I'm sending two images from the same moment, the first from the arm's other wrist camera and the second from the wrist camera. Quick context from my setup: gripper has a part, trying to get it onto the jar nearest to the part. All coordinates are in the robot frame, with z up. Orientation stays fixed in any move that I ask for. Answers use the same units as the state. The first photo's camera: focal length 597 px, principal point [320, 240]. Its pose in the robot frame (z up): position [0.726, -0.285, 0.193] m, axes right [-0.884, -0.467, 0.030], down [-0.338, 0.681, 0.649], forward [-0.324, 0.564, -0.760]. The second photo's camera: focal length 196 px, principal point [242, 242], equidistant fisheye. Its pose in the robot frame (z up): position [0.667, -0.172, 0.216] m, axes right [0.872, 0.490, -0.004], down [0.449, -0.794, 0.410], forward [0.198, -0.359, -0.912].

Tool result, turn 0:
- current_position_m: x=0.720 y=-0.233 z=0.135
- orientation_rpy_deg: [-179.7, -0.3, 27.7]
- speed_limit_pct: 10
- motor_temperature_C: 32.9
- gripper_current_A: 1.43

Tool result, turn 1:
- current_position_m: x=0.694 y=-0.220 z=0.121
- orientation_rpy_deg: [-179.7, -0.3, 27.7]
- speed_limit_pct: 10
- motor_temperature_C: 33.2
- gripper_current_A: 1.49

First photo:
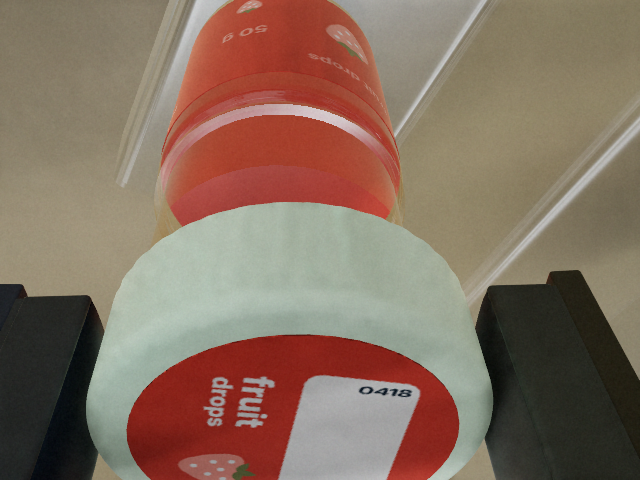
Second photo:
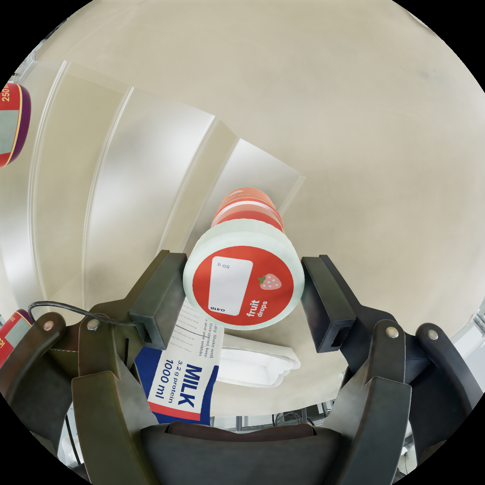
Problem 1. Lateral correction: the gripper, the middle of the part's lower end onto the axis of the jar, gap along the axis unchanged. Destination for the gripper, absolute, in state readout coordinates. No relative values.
x=0.695 y=-0.217 z=0.121
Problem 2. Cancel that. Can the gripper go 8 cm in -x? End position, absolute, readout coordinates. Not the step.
x=0.614 y=-0.220 z=0.121
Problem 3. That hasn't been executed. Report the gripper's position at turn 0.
x=0.720 y=-0.233 z=0.135
